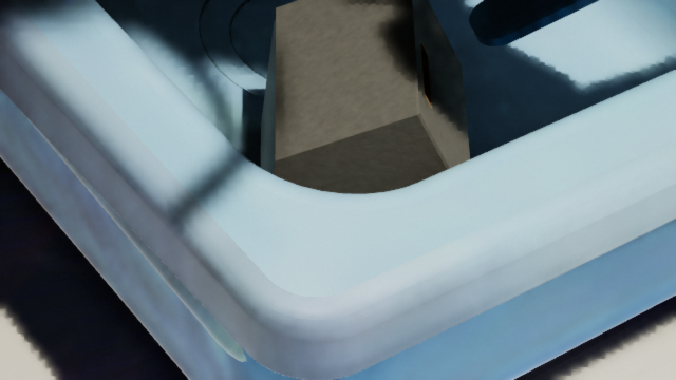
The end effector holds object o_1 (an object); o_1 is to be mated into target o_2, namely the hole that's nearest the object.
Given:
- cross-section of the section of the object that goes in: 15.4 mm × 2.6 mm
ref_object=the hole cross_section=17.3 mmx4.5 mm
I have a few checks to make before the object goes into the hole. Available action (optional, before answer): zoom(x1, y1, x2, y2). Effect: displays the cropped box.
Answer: zoom(370, 0, 570, 200)
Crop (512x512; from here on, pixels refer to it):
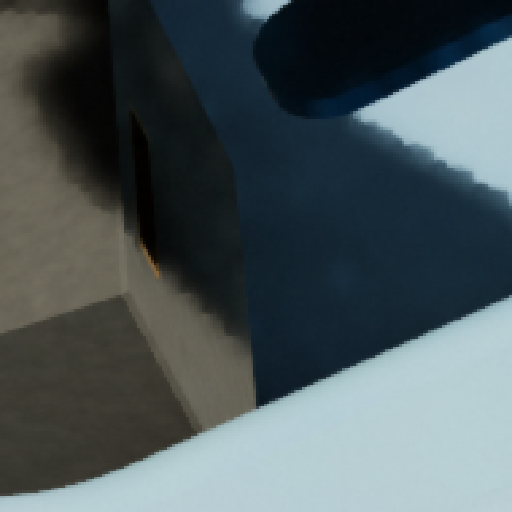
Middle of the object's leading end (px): (264, 82)
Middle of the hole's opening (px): (144, 188)
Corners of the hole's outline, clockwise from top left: (130, 106), (148, 142), (158, 273), (139, 237)
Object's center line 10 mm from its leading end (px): (369, 32)
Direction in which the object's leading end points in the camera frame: [-0.90, 0.43, 0.04]
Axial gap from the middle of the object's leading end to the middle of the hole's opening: 12.9 mm
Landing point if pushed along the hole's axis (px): (125, 128)

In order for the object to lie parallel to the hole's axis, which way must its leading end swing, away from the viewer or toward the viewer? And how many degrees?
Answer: 12.9° away

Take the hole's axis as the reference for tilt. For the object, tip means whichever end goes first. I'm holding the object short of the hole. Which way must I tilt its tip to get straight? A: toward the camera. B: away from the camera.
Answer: B

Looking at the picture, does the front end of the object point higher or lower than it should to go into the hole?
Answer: lower

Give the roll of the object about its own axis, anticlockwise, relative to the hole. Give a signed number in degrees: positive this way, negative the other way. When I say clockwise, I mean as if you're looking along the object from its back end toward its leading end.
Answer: -0.9

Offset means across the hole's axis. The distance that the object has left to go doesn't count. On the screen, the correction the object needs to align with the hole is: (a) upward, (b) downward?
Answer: (b) downward
